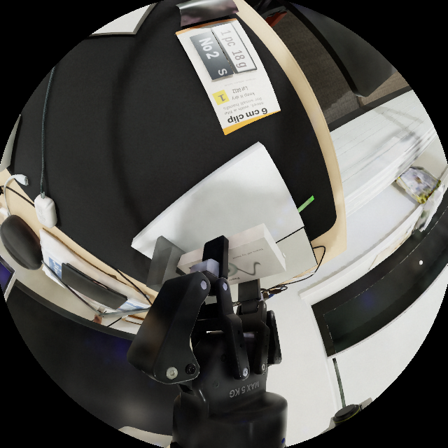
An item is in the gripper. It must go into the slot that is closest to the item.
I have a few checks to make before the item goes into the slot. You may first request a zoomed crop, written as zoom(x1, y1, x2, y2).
zoom(130, 180, 300, 350)
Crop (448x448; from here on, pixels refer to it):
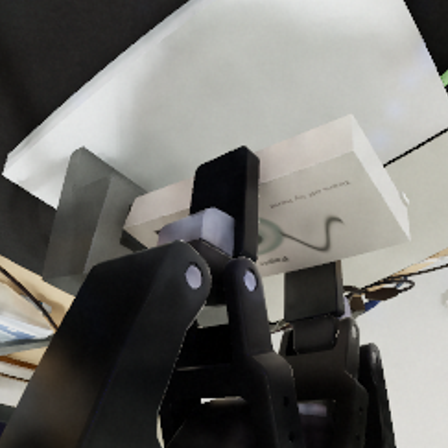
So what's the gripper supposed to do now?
Turn the item 7° counterclockwise, as seen from its tail end. Move the item 1.8 mm down in the image and 2.2 mm farther from the camera. Then guide it straight in.
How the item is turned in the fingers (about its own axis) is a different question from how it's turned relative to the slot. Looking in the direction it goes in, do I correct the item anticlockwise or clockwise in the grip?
anticlockwise
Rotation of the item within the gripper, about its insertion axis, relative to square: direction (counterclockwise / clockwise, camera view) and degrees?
clockwise, 7°
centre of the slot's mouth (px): (169, 250)
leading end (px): (169, 246)
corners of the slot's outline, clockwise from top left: (130, 203), (210, 255), (206, 291), (119, 243)
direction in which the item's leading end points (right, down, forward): [-0.81, 0.36, 0.46]
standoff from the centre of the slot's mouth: 2.7 mm
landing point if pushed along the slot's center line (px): (165, 247)
